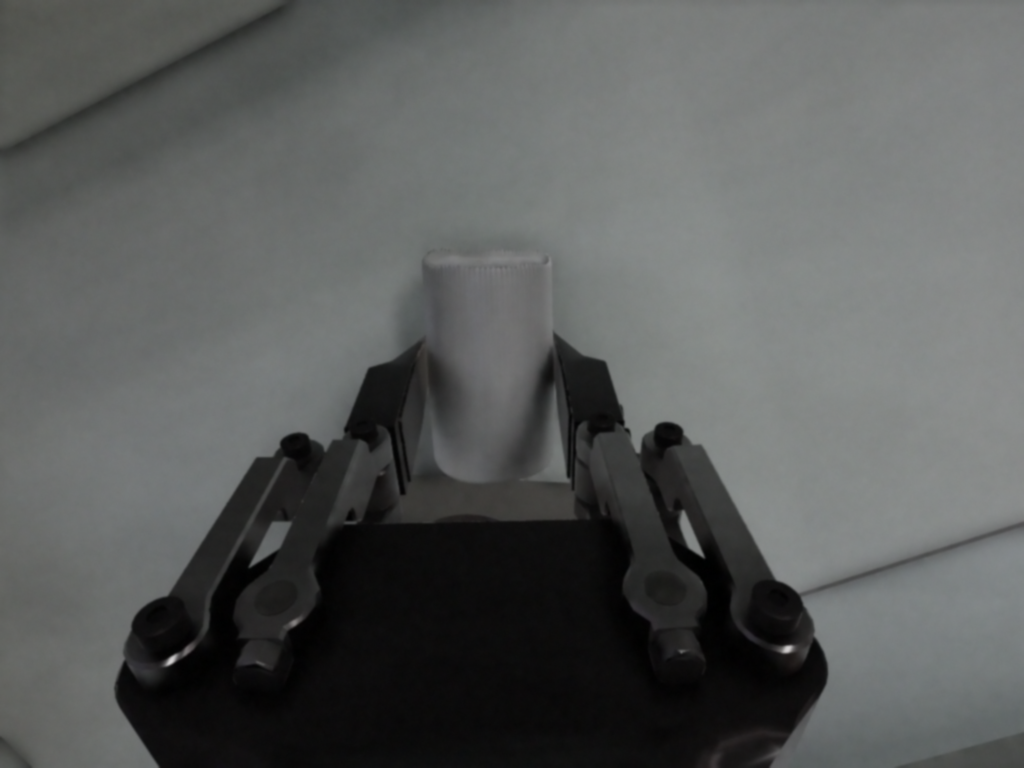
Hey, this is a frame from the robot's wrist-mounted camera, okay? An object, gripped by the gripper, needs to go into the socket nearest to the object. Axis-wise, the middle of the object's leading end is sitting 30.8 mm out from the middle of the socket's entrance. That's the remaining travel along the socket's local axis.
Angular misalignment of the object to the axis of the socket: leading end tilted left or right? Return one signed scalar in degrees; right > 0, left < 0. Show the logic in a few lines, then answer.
Leading end at (494, 457)
50 mm back along its center line: (487, 301)
If it were straight, that would be at (506, 303)
The difference has a component of 18.1 px left
At about 3.49 px/mm, that's 18.1 / 3.49 = 5.2 mm
Its back end leans asin(5.2 / 50) = 6° that way, so its leading end points right
Final answer: 6
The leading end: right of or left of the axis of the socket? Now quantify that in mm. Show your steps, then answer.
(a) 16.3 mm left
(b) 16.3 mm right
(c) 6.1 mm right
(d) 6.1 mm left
Leading end at (494, 457), socket at (469, 549)
Gap along the axis ≈ 30.8 mm
Pushed straight in, it lands at (488, 538)
Its miss has a component of 18.4 px right
Scale that way ≈ 3.02 px/mm
Offset = 18.4 / 3.02 = 6.1 mm
Final answer: c
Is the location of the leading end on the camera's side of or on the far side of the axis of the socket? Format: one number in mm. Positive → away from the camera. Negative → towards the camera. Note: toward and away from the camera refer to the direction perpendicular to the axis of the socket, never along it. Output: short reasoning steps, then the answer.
Leading end at (494, 457), socket at (469, 549)
Gap along the axis ≈ 30.8 mm
Pushed straight in, it lands at (488, 538)
Its miss has a component of 12.1 px away from the camera
Scale that way ≈ 1.88 px/mm
Offset = 12.1 / 1.88 = 6.4 mm
Final answer: 6.4
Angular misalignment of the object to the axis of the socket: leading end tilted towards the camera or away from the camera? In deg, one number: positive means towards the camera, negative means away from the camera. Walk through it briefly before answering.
Leading end at (494, 457)
50 mm back along its center line: (487, 301)
If it were straight, that would be at (506, 303)
The difference has a component of 0.9 px away from the camera
At about 0.81 px/mm, that's 0.9 / 0.81 = 1.1 mm
Its back end leans asin(1.1 / 50) = 1° that way, so its leading end points towards the camera
Final answer: 1
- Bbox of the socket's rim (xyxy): [409, 514, 528, 591]
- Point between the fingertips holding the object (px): (491, 338)
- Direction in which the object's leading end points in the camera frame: [0.03, 0.94, 0.34]
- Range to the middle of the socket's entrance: 19.7 cm
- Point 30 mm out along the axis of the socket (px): (474, 468)
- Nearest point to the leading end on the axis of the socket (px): (474, 466)
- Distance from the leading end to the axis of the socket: 8.9 mm
